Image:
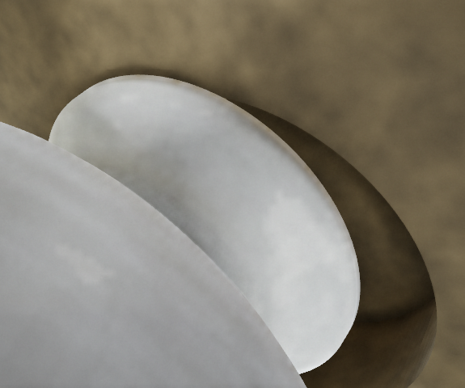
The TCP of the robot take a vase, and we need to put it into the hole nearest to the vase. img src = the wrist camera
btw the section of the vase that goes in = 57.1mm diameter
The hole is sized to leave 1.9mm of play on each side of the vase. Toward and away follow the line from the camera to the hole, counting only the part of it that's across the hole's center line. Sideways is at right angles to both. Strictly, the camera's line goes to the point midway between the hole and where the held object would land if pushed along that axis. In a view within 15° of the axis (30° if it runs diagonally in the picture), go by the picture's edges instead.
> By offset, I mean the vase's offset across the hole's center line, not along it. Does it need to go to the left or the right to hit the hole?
right

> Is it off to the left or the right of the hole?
left

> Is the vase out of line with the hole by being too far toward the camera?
Yes

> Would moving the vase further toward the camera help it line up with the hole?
No
